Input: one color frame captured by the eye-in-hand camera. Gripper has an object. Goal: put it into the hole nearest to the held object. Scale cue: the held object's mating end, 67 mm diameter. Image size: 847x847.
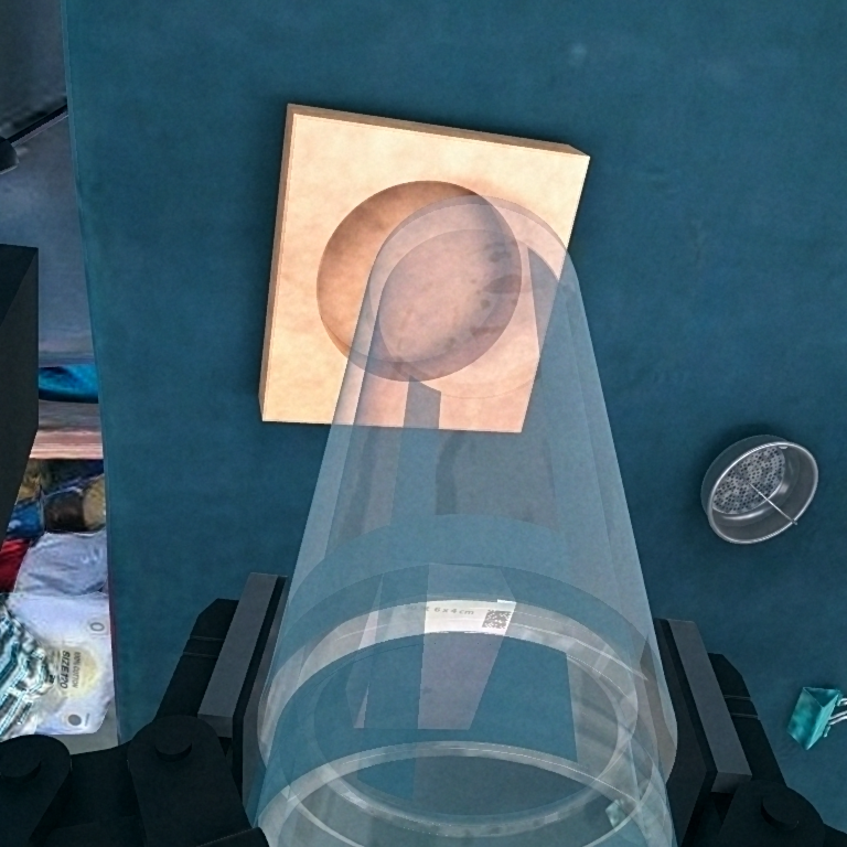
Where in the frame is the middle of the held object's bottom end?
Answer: [472, 294]
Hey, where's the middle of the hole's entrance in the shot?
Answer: [421, 286]
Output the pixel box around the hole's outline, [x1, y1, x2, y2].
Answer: [316, 181, 521, 381]
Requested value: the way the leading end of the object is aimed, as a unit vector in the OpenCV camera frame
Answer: [0.05, -0.55, 0.83]
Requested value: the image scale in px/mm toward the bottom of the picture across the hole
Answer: 2.9
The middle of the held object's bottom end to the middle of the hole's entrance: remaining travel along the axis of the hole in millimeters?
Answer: 11.1 mm
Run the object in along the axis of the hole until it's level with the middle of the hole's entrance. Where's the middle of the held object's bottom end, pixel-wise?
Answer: [463, 283]
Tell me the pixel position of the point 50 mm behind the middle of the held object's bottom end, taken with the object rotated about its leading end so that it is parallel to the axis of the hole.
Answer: [522, 357]
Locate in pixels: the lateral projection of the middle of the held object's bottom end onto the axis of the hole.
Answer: [429, 298]
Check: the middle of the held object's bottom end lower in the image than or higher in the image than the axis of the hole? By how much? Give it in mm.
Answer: Higher, 0.1 mm
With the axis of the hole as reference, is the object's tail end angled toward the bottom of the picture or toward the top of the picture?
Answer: Down
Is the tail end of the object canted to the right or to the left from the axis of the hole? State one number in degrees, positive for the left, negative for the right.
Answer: 16
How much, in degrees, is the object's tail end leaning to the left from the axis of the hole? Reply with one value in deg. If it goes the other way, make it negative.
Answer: 16
